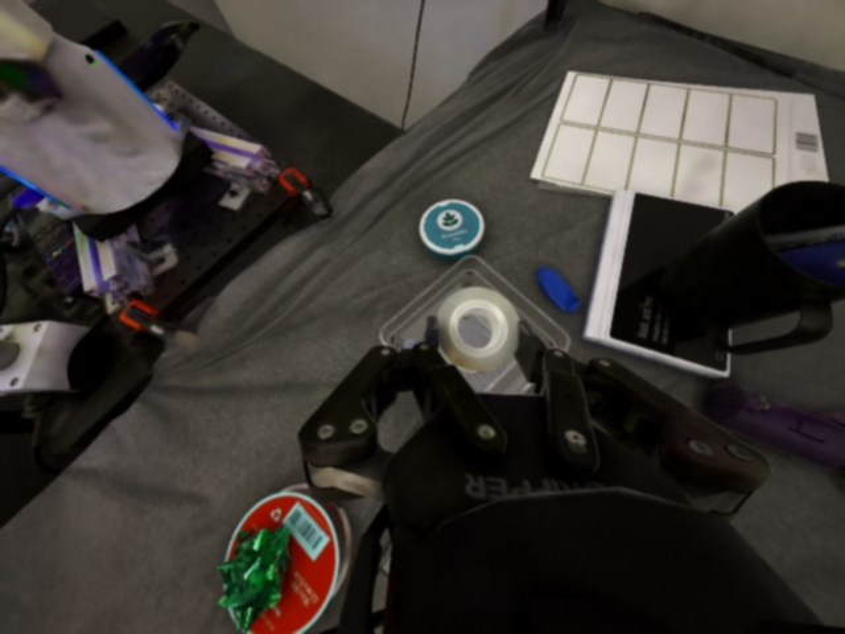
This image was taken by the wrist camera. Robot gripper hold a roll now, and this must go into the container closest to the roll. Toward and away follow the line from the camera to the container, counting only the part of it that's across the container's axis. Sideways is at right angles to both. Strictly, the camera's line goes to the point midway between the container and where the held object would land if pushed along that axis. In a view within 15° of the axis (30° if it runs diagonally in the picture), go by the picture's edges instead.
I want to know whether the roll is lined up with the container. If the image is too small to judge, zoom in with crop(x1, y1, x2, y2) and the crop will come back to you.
crop(310, 180, 640, 510)
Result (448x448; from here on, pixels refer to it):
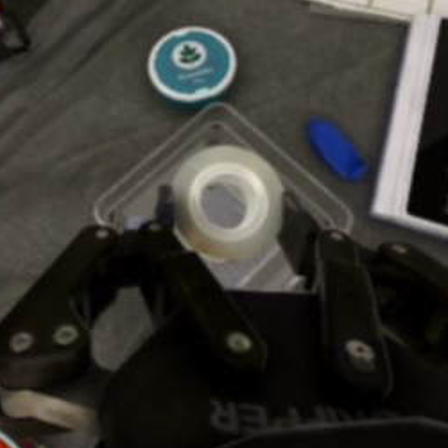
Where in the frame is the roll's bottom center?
(220, 207)
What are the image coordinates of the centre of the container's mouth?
(218, 213)
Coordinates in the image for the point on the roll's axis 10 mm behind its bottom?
(224, 203)
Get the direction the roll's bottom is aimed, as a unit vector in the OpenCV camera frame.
[0.01, 0.22, 0.98]
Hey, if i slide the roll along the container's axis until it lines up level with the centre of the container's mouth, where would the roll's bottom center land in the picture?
(219, 209)
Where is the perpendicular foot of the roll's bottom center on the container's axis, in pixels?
(219, 210)
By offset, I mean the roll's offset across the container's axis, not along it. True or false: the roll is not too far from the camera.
False
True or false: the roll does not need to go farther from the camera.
True
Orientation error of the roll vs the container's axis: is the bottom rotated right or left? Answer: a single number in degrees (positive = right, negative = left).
-7
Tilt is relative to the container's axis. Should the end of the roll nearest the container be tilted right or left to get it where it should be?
right
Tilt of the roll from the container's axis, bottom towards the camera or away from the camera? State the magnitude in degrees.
4 degrees away
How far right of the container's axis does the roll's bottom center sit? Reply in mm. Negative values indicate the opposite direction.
+0.1
